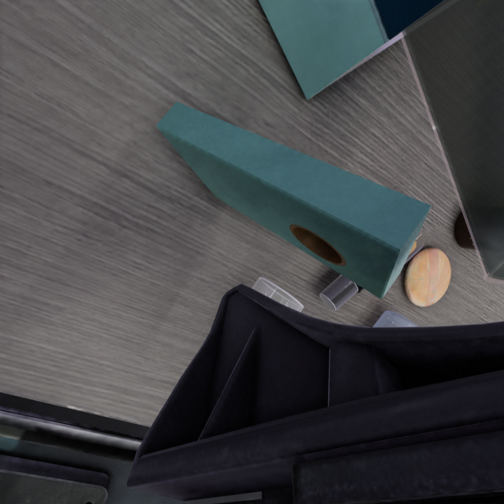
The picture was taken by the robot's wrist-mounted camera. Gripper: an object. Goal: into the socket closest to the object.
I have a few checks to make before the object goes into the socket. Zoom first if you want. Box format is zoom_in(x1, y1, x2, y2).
zoom_in(250, 210, 380, 340)
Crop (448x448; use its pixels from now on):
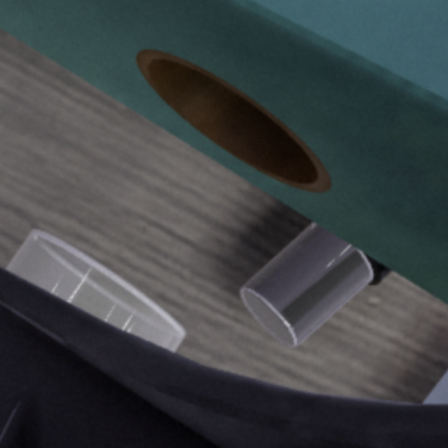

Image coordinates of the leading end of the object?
[108, 281]

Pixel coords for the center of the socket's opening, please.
[229, 122]

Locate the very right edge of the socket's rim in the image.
[314, 182]

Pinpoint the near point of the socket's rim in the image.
[246, 100]

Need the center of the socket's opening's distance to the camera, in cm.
13.9 cm

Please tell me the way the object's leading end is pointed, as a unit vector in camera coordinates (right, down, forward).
[0.57, -0.80, 0.16]

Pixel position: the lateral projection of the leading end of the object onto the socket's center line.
[110, 281]

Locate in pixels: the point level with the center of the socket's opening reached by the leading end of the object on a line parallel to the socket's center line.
[226, 123]

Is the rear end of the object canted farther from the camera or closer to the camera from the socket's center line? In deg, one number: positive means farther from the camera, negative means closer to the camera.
-4

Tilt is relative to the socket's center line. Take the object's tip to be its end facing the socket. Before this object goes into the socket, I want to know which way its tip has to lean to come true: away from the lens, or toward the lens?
Toward the lens

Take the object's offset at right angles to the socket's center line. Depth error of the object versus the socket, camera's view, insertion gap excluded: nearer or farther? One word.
farther

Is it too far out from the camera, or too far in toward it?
Too far out from the camera, 2 mm.

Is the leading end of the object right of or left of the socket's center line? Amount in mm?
0 mm
